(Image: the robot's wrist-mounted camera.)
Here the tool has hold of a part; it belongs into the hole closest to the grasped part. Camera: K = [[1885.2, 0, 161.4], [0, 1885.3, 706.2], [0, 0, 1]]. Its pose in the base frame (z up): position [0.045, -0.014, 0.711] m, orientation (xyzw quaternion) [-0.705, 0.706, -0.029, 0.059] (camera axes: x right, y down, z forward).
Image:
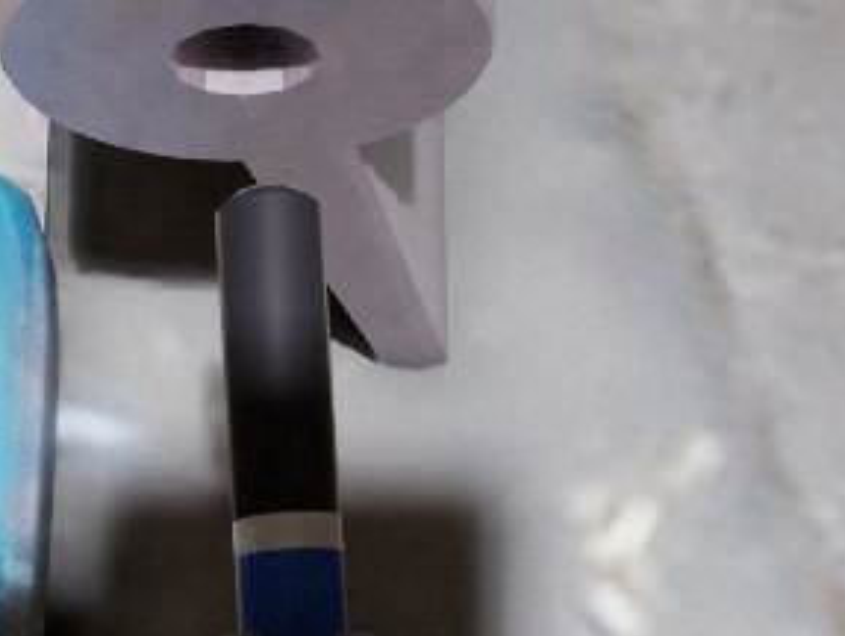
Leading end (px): (266, 190)
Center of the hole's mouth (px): (244, 60)
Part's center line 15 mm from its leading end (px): (279, 400)
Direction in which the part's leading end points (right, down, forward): [-0.06, -1.00, 0.05]
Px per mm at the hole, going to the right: 13.9
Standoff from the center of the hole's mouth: 10.5 mm
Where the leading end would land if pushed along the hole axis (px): (265, 49)
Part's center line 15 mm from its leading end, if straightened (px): (268, 396)
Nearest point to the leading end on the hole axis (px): (245, 199)
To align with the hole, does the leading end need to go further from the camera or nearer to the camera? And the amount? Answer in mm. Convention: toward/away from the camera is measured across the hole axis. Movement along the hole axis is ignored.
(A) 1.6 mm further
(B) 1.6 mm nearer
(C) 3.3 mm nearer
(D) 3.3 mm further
A
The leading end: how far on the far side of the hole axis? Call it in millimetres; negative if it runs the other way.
-1.6
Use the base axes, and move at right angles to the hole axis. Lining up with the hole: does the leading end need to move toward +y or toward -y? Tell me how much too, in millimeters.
1.5 mm +y
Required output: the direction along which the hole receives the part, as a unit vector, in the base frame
[1.00, 0.00, 0.00]
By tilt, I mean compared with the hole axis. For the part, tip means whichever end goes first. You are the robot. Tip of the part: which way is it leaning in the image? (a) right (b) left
b
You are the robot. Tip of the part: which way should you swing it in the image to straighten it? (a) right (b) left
a
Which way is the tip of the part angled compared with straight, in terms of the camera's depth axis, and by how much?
Toward the camera, 4°
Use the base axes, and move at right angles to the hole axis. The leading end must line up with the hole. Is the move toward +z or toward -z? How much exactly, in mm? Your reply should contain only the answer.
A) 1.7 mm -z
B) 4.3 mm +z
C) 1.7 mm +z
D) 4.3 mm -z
A
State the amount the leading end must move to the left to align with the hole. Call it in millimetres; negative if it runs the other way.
1.5
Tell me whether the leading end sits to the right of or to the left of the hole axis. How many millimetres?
1.5 mm right
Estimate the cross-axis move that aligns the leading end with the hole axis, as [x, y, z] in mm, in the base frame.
[0.0, 1.5, -1.7]
